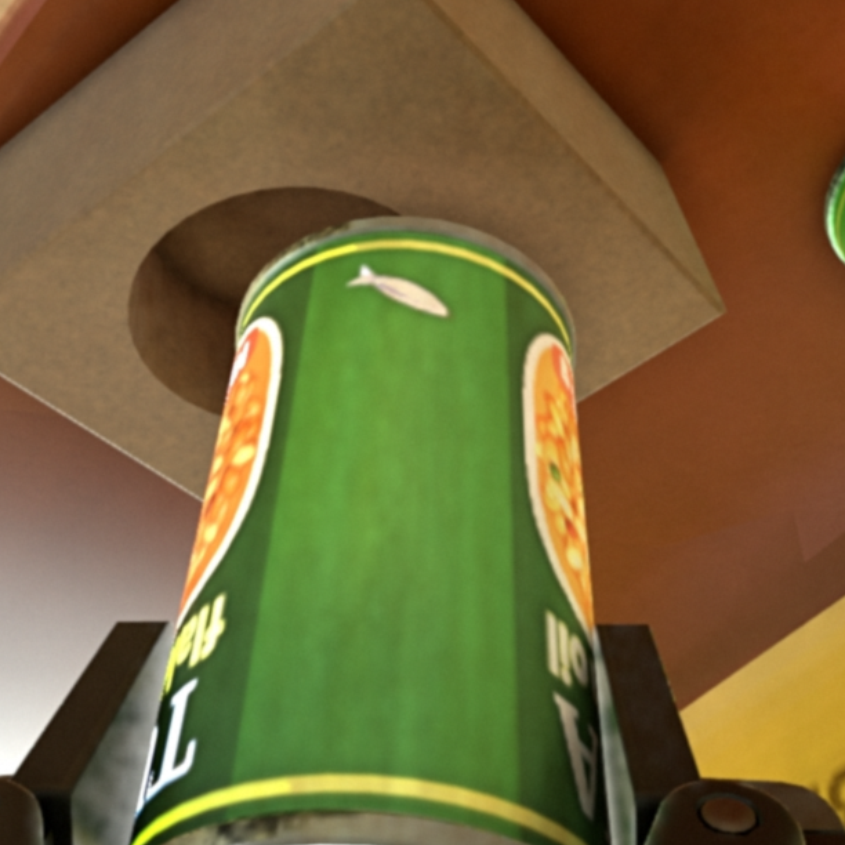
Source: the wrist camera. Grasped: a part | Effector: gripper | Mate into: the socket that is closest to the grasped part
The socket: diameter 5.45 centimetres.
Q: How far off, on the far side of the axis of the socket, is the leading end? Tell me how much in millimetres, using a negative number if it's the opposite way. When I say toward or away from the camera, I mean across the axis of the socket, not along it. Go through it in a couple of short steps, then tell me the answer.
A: Leading end at [406, 344], socket at [293, 315]
Gap along the axis ≈ 13.1 mm
Pushed straight in, it lands at [398, 288]
Its miss has a component of 16.0 px towards the camera
Scale that way ≈ 4.38 px/mm
Offset = 16.0 / 4.38 = 3.7 mm
Final answer: -3.7
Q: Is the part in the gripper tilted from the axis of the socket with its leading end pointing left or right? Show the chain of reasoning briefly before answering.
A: Leading end at [406, 344]
50 mm back along its center line: [387, 628]
If it were straight, that would be at [446, 625]
The difference has a component of 59.2 px left
At about 7.92 px/mm, that's 59.2 / 7.92 = 7.5 mm
Its rear end leans asin(7.5 / 50) = 9° that way, so its leading end points right
Final answer: Right
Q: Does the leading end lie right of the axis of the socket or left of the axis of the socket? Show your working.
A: Leading end at [406, 344], socket at [293, 315]
Gap along the axis ≈ 13.1 mm
Pushed straight in, it lands at [398, 288]
Its miss has a component of 106.9 px right
Scale that way ≈ 5.96 px/mm
Offset = 106.9 / 5.96 = 17.9 mm
Final answer: Right
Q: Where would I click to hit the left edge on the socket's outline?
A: [129, 331]
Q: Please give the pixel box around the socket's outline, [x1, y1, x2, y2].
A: [128, 186, 453, 425]
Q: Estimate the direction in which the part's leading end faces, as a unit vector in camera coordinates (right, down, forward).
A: [0.04, -0.59, 0.81]
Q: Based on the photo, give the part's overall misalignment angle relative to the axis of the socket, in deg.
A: 9 degrees
